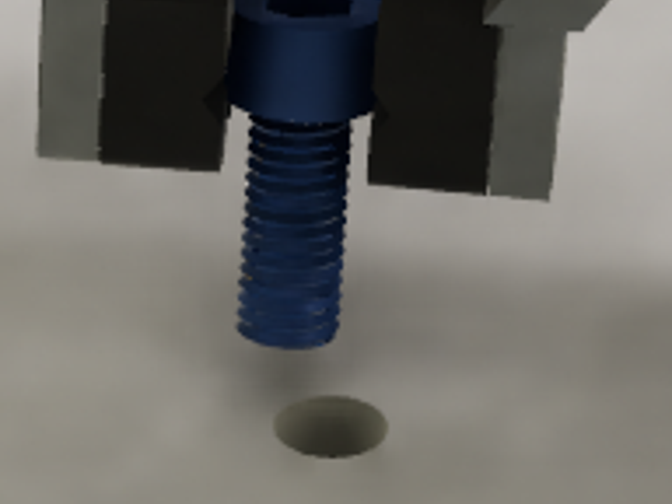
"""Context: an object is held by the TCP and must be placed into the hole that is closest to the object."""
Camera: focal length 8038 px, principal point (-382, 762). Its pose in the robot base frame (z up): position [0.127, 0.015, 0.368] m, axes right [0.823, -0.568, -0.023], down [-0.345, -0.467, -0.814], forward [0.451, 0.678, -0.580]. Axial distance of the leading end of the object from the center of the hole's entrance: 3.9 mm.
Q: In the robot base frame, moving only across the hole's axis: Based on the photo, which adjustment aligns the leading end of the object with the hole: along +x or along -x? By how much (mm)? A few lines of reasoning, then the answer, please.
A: Move right ≈ 3.6 mm, along [0.77, -0.64, 0.00]
Move to the far side ≈ -7.3 mm, along [0.64, 0.77, 0.00]
x: 3.6 × 0.77 + -7.3 × 0.64 = -1.9 mm
Answer: 1.9 mm -x

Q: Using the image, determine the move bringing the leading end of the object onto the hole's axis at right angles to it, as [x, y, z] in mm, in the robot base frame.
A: [-1.8, -7.9, 0.0]

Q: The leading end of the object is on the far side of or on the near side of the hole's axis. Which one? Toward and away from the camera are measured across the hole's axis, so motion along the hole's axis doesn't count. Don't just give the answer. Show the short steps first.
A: Leading end at (287, 332), hole at (330, 425)
Gap along the axis ≈ 3.9 mm
Pushed straight in, it lands at (286, 374)
Its miss has a component of 49.8 px to the far side
Scale that way ≈ 6.83 px/mm
Offset = 49.8 / 6.83 = 7.3 mm
Answer: Far side

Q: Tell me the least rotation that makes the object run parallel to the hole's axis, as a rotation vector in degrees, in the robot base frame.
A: [7, -8, 0]

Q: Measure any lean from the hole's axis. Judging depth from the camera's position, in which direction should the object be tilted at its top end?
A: Toward the camera's position

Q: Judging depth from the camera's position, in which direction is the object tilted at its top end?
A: Away from the camera's position

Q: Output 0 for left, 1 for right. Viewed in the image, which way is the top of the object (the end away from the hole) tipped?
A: 1

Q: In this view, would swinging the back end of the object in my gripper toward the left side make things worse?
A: No

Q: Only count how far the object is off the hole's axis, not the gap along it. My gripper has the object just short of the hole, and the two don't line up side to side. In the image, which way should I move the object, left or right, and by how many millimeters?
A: Right, 3.6 mm

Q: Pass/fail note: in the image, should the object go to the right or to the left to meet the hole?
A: To the right
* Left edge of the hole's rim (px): (273, 423)
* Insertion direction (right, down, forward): [0.02, 0.81, 0.58]
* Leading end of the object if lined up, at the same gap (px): (331, 383)
